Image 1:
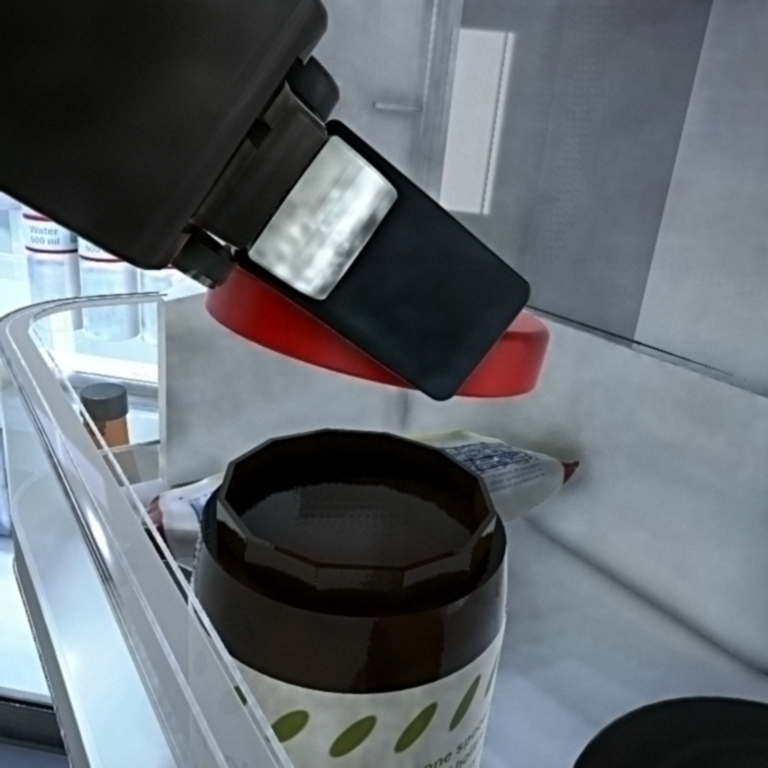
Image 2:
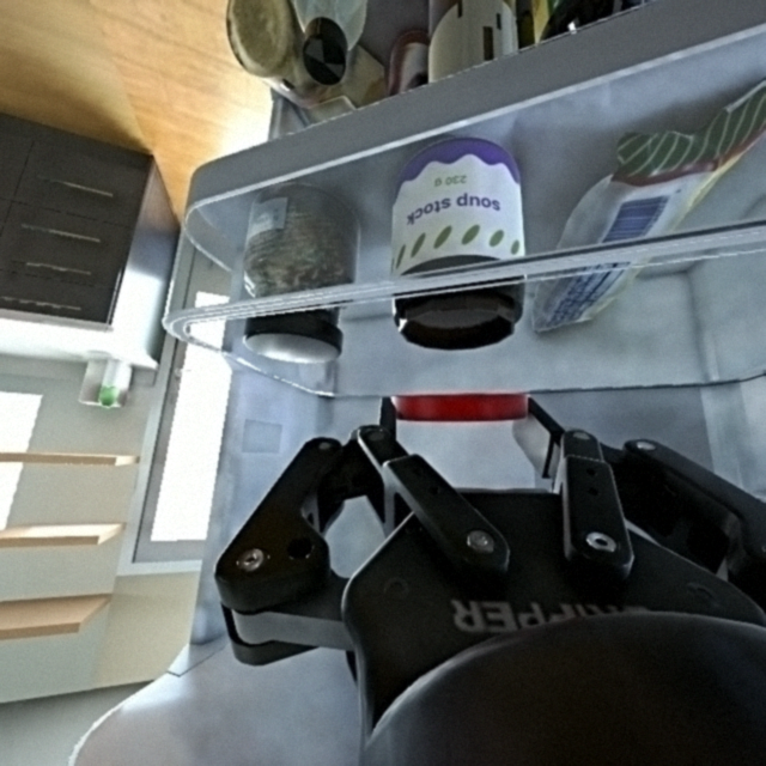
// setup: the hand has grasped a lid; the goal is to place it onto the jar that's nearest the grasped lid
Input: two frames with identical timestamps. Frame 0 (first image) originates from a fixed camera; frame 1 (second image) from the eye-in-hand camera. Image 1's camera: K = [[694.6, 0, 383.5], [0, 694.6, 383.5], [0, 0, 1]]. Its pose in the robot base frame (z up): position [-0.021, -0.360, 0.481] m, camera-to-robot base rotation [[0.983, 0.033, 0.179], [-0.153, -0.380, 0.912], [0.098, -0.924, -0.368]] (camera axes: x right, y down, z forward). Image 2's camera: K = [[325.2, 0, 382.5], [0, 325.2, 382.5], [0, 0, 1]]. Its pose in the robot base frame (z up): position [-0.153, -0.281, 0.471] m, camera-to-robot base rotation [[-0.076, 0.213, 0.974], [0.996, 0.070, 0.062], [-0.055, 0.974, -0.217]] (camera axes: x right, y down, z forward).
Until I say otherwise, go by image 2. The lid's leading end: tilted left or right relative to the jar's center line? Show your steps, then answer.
Leading end at (456, 395)
10 mm back along its center line: (456, 415)
If it were straight, that would be at (456, 415)
The difference has a component of 0.7 px right
At about 2.11 px/mm, that's 0.7 / 2.11 = 0.3 mm
Its back end leans asin(0.3 / 10) = 2° that way, so its leading end points left
Answer: Left
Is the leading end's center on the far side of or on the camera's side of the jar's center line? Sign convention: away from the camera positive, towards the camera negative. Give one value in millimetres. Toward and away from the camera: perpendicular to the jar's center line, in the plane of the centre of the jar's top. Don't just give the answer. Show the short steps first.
Image 2: leading end at (456, 395), jar at (455, 333)
Image 1: leading end at (373, 338), jar at (358, 486)
Let g be the gap along the axis, d the offset away from image 2's camera, and s the offset to the right in image 2
s ≈ 0.6 mm
In image 2 it looks 30.3 mm out along the axis: 0.93 g + 0.37 d = 30.3
In image 1 it looks 0.0 mm across the axis (right is positive): 0.9 d - 0.44 s = 0.0
Solving: g = 32.5 mm, d = 0.3 mm
Answer: 0.3
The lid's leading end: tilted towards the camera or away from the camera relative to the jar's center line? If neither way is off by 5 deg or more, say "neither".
Towards
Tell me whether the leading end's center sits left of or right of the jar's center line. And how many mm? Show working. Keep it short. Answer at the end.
Leading end at (456, 395), jar at (455, 333)
Gap along the axis ≈ 32.4 mm
Pushed straight on, it lands at (456, 333)
Its miss has a component of 1.1 px right
Scale that way ≈ 2.0 px/mm
Offset = 1.1 / 2.0 = 0.6 mm
Answer: 0.6 mm right
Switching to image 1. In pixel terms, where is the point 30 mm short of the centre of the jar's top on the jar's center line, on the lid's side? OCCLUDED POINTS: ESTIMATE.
(372, 351)
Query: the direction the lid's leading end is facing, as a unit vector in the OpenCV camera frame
[-0.24, 0.94, 0.26]
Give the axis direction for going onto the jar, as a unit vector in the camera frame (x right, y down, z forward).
[-0.10, 0.92, 0.37]
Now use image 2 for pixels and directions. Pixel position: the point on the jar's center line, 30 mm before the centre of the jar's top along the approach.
(455, 390)
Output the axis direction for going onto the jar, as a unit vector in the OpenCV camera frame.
[0.06, -0.97, 0.22]
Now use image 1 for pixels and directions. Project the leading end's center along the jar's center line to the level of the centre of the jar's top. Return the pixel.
(358, 485)
